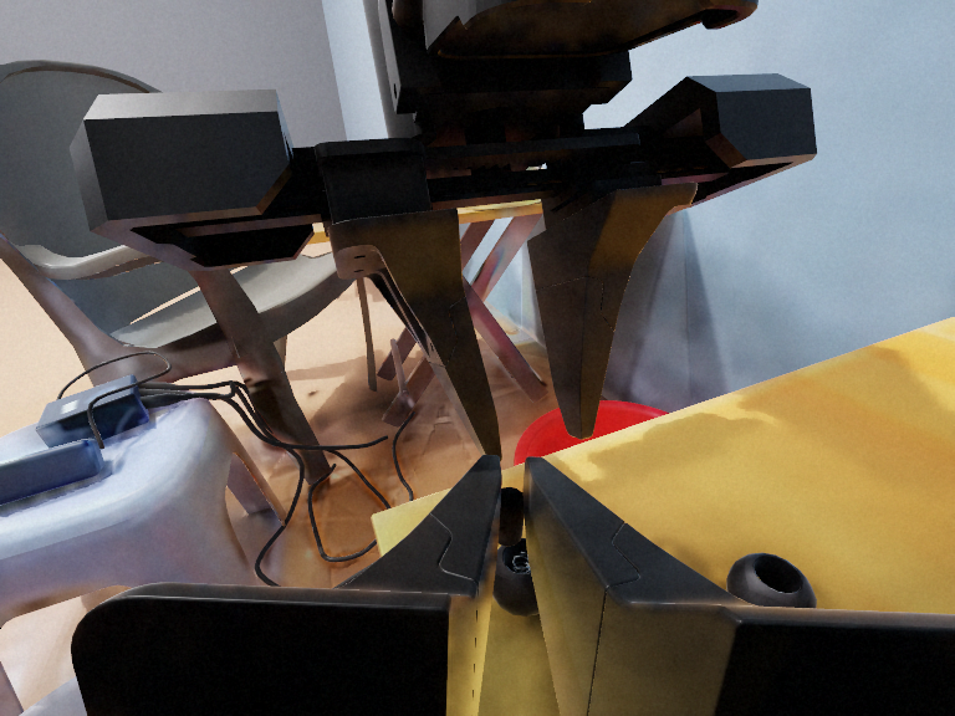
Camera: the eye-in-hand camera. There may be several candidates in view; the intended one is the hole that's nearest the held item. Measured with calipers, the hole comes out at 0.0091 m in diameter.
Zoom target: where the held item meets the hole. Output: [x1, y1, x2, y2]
[450, 480, 590, 620]
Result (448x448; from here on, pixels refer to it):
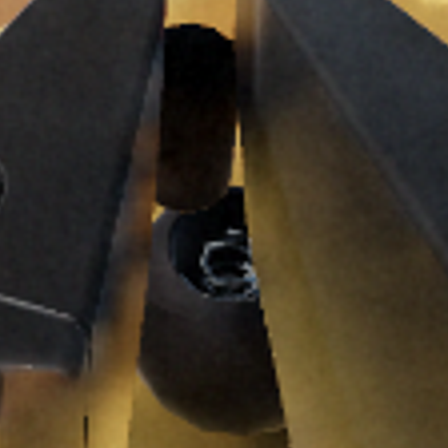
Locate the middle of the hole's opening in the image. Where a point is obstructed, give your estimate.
(231, 244)
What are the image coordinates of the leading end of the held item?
(182, 176)
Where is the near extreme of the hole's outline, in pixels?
(234, 298)
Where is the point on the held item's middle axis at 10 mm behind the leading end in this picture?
(191, 80)
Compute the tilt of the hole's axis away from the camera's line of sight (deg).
38 degrees
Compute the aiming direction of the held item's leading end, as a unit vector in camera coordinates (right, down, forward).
[-0.04, 0.91, 0.42]
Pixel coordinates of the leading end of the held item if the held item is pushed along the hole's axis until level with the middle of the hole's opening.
(183, 200)
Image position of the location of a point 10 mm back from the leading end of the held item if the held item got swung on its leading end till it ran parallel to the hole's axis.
(178, 85)
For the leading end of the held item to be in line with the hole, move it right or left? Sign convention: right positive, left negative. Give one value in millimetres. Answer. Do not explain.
3.6
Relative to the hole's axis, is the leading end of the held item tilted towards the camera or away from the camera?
Towards
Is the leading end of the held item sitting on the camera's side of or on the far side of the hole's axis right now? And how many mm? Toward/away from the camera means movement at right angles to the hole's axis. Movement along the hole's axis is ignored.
Far side, 4.2 mm
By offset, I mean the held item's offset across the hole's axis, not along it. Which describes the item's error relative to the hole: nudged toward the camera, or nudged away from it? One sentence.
It's nudged away from the camera.
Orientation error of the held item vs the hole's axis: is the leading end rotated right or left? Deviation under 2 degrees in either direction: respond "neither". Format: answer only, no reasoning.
Left
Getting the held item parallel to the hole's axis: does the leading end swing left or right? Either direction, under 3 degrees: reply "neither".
Right
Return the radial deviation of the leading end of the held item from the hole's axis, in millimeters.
5.5 mm
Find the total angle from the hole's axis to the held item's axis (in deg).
7 degrees
